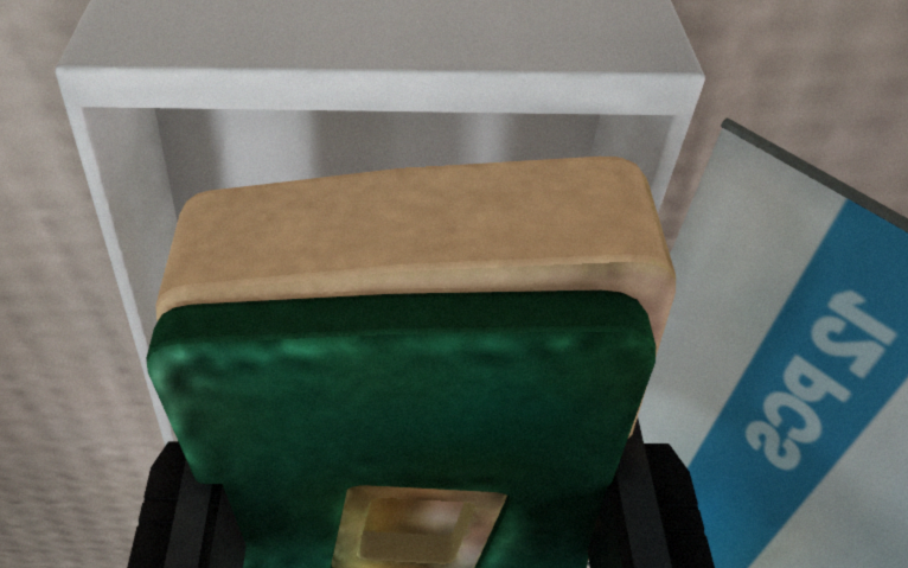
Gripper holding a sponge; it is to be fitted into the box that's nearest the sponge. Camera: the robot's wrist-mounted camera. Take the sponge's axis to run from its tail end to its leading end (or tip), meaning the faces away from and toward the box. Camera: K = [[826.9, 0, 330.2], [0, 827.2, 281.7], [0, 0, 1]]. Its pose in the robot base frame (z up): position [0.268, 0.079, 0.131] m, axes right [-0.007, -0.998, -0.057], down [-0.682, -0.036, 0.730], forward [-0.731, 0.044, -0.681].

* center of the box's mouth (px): x=367, y=372
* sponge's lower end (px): x=407, y=390
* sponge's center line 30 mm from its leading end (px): x=407, y=538
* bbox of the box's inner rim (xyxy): [83, 106, 682, 528]
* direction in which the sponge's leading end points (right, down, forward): [0.06, -0.74, 0.67]
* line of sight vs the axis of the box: 53.2°

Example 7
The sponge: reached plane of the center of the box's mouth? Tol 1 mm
no
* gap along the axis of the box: 4.7 mm
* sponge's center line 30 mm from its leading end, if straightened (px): x=408, y=537
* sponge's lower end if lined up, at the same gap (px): x=366, y=392
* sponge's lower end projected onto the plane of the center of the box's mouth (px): x=406, y=371

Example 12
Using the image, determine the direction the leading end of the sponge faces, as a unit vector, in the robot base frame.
[0.02, 0.00, -1.00]

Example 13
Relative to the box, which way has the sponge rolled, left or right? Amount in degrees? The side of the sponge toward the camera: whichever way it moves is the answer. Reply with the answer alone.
left, 5.5°

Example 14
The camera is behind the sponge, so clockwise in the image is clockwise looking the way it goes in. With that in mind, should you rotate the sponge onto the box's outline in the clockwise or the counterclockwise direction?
Rotate it in the clockwise direction.

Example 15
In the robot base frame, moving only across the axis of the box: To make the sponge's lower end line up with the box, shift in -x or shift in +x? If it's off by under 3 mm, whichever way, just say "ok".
ok

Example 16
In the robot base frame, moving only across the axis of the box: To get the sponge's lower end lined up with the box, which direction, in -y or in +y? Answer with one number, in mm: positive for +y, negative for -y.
7.7

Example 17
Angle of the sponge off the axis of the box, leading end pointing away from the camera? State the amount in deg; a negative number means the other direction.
-0.9

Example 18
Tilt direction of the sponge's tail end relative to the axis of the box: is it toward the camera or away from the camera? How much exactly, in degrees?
away, 0.9°

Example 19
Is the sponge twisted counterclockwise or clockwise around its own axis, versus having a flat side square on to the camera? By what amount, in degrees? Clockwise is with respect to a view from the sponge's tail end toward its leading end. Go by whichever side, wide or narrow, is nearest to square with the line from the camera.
counterclockwise, 1.9°

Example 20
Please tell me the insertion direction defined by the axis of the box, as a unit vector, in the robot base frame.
[0.00, 0.00, -1.00]

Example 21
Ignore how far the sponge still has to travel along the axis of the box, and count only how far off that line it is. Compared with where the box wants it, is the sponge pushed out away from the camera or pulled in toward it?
Pulled in

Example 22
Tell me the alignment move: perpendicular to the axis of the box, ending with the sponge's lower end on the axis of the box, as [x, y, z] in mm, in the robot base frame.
[-1.1, 7.7, 0.0]
